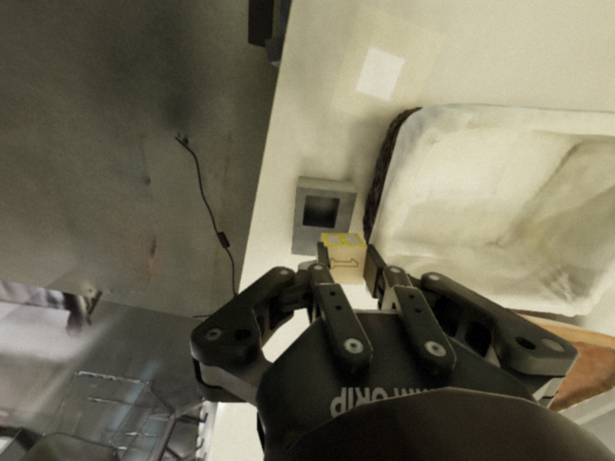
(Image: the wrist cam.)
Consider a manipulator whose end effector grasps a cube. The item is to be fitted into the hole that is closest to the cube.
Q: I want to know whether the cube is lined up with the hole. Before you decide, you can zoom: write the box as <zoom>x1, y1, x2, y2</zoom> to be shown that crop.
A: <zoom>280, 150, 410, 280</zoom>
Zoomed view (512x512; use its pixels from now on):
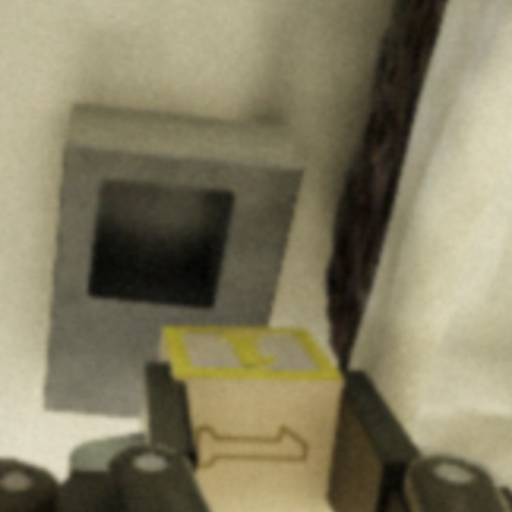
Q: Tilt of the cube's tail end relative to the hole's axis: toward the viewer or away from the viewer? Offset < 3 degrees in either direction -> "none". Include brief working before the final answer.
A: If it were straight, the cube would be seen about 36° from end-on
It's seen about 23° from end-on
Its tail end leans 36 - 23 = 13° toward the viewer, so its leading end points away from the viewer
Answer: Toward
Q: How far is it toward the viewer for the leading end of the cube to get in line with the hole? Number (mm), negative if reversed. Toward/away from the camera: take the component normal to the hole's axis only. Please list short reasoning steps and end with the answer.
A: Leading end at [229, 394], hole at [159, 246]
Gap along the axis ≈ 37.2 mm
Pushed straight in, it lands at [216, 306]
Its miss has a component of 65.7 px away from the viewer
Scale that way ≈ 3.63 px/mm
Offset = 65.7 / 3.63 = 18.1 mm
Answer: +18.1
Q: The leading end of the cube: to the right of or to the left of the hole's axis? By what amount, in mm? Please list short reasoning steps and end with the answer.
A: Leading end at [229, 394], hole at [159, 246]
Gap along the axis ≈ 37.2 mm
Pushed straight in, it lands at [216, 306]
Its miss has a component of 51.0 px to the right
Scale that way ≈ 4.18 px/mm
Offset = 51.0 / 4.18 = 12.2 mm
Answer: Right, 12.2 mm
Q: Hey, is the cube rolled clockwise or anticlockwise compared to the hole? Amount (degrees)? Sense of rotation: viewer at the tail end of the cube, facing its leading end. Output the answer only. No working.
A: Anticlockwise, 5 degrees
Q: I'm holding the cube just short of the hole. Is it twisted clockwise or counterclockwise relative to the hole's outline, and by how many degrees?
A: Counterclockwise, 5 degrees.
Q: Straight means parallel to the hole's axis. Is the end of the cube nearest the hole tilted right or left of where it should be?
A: left
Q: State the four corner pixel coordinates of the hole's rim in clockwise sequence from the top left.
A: [100, 177], [235, 191], [213, 309], [87, 296]
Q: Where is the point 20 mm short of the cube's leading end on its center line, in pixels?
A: [243, 433]
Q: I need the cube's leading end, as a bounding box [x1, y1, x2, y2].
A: [155, 324, 307, 461]
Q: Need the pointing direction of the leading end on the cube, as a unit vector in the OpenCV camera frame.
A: [0.00, -0.29, 0.96]
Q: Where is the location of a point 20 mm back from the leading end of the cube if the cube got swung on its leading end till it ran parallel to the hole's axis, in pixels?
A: [239, 455]
